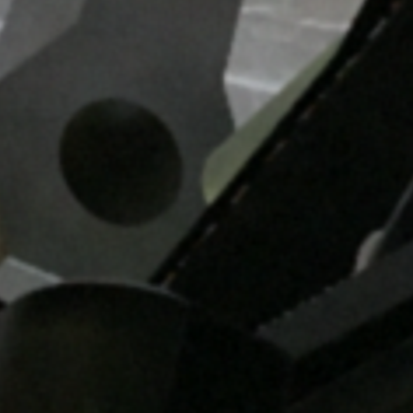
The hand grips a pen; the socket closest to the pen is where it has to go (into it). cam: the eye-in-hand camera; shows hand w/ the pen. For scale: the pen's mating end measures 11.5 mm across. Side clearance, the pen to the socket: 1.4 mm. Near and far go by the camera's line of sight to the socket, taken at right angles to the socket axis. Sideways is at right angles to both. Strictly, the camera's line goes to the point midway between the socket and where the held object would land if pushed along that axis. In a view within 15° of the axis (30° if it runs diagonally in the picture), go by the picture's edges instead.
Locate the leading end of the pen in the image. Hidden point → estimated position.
(232, 196)

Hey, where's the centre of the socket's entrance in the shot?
(121, 161)

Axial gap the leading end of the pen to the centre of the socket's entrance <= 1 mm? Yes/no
no

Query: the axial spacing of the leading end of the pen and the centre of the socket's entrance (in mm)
5

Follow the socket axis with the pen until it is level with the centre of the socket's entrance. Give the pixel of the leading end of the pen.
(212, 213)

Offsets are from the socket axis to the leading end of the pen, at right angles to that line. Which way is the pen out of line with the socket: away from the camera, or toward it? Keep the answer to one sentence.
It is out of line away from the camera.

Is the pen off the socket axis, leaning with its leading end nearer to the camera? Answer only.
yes

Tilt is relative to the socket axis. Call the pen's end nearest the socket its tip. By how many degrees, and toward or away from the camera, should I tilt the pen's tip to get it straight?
11 degrees, away from the camera.
